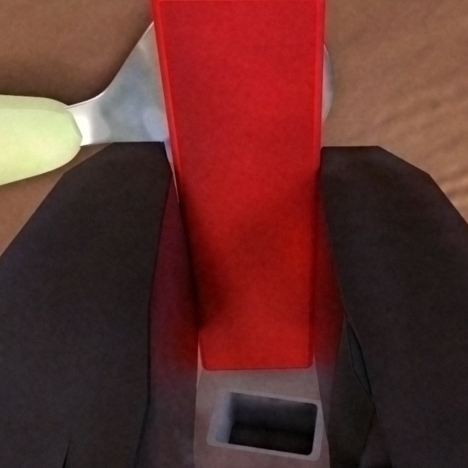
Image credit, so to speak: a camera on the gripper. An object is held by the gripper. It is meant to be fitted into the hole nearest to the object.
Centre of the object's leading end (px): [258, 353]
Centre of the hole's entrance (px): [267, 422]
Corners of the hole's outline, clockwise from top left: [226, 391], [318, 404], [311, 455], [214, 441]
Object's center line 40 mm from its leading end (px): [245, 79]
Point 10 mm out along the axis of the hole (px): [265, 400]
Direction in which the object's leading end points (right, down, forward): [0.00, 0.79, 0.61]
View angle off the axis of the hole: 23 deg
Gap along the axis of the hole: 26.7 mm
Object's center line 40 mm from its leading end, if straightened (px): [238, 134]
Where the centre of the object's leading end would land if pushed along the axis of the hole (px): [264, 421]
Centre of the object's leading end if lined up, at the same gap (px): [261, 354]

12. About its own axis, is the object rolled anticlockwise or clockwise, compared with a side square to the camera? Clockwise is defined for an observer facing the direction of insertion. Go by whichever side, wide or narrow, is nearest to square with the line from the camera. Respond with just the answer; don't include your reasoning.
Clockwise

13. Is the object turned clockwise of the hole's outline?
No.

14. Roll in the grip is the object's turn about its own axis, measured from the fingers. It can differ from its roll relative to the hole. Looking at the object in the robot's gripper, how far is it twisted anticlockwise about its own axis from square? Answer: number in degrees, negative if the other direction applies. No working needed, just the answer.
-1

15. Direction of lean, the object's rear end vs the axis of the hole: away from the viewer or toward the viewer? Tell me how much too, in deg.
Away, 17 deg

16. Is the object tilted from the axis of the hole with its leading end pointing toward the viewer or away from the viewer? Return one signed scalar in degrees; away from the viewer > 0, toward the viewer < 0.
-17

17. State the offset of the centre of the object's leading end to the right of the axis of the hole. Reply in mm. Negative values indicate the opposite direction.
-0.6

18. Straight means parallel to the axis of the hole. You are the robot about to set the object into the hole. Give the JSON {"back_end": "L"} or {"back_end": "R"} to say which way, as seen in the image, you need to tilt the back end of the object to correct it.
{"back_end": "L"}

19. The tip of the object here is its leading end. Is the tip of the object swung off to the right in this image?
No.
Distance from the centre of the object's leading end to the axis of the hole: 0.6 mm
